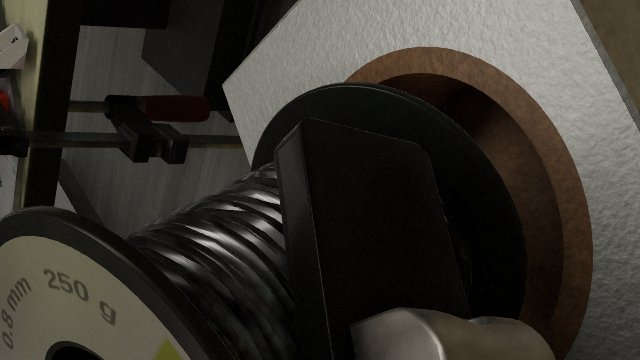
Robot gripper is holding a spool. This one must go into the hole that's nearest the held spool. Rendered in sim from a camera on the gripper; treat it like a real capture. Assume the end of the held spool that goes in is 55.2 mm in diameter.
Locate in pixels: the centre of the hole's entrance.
(415, 232)

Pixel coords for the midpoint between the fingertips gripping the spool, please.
(270, 211)

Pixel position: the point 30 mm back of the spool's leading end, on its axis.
(258, 323)

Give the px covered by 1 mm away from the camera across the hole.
4.1

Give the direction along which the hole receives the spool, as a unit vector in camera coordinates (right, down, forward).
[0.75, -0.10, 0.66]

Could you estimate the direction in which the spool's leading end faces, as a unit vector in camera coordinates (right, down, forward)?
[0.60, -0.34, 0.72]

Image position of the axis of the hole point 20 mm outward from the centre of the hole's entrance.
(335, 250)

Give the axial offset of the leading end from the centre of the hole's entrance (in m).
0.0107 m

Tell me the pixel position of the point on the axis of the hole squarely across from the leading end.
(375, 241)

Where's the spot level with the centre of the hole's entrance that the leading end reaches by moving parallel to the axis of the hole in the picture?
(414, 228)

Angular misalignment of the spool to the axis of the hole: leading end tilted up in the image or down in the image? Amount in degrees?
Up, 16°

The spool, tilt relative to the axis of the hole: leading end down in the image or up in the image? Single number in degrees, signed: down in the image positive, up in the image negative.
-16

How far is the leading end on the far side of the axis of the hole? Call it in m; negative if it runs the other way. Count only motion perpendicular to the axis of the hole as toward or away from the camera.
+0.0001

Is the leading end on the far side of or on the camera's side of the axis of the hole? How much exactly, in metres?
Far side, 0.0001 m

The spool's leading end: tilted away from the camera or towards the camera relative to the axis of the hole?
Away
